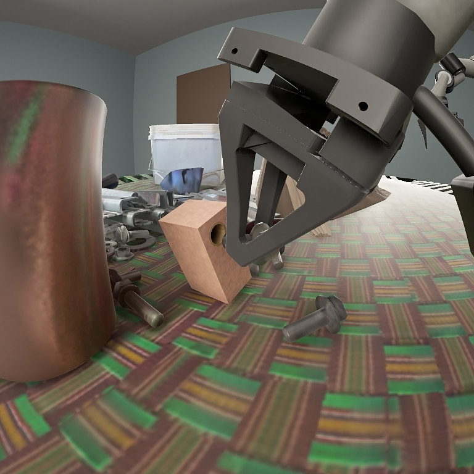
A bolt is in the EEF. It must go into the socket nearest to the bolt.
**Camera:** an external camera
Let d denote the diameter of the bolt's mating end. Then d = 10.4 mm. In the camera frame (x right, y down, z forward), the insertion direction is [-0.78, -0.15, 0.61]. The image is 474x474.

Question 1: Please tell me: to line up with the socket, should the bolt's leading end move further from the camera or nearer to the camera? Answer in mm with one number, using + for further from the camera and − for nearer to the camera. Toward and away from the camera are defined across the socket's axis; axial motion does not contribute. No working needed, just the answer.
-7.0
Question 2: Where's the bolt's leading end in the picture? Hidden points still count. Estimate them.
[226, 240]
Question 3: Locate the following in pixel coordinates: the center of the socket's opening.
[218, 234]
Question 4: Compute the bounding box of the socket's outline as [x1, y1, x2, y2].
[210, 223, 225, 244]
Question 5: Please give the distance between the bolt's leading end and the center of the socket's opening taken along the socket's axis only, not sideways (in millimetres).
1.5
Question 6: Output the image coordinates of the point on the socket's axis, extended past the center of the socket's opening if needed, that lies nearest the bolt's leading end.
[220, 234]
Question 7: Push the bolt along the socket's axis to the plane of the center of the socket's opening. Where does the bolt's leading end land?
[224, 240]
